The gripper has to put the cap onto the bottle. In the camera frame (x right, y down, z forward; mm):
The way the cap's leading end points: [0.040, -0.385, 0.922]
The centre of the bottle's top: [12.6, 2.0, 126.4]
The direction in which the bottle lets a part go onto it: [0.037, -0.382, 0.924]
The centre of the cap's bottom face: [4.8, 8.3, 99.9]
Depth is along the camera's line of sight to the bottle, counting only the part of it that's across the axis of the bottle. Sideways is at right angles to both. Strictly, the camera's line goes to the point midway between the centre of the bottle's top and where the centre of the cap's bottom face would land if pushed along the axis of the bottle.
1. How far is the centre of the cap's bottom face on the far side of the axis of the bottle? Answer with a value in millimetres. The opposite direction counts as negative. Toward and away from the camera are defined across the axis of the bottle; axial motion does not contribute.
-5.0
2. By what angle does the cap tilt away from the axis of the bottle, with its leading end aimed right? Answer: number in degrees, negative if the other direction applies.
0
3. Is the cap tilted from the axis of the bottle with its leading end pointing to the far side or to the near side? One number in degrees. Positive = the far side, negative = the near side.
0
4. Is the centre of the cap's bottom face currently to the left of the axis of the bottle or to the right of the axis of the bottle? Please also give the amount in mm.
6.3 mm left
